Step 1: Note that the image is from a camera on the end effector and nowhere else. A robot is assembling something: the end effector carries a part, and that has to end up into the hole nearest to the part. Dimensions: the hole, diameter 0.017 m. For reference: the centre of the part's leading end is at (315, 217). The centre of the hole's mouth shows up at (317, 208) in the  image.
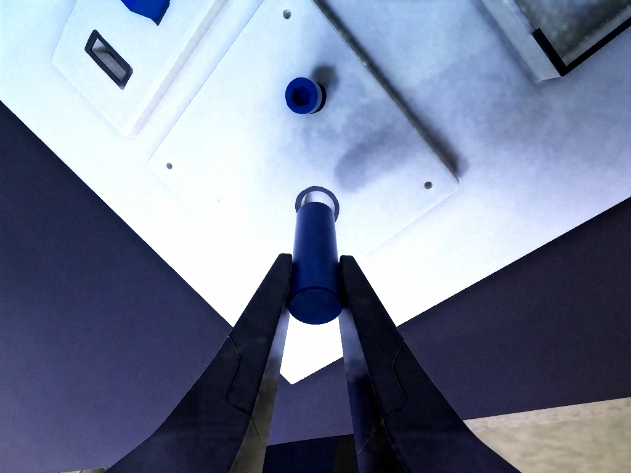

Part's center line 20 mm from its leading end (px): (314, 246)
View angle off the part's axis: 31.6°
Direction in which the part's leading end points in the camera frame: [0.01, -0.57, 0.82]
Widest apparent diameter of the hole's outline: 35 px
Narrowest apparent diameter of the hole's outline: 33 px
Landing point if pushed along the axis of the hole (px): (325, 203)
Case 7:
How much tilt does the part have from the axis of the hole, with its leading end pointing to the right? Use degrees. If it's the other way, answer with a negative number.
-12.3
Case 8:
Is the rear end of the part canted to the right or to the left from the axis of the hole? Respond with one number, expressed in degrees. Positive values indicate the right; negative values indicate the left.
+12.3
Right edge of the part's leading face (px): (334, 217)
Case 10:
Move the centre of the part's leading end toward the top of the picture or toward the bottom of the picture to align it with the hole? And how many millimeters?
2.5 mm down
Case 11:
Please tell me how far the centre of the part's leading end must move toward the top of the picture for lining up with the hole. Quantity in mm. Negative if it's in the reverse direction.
-2.5
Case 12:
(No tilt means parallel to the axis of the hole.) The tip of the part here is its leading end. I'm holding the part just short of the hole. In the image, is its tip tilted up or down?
Up
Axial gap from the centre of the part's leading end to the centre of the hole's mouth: 20.9 mm
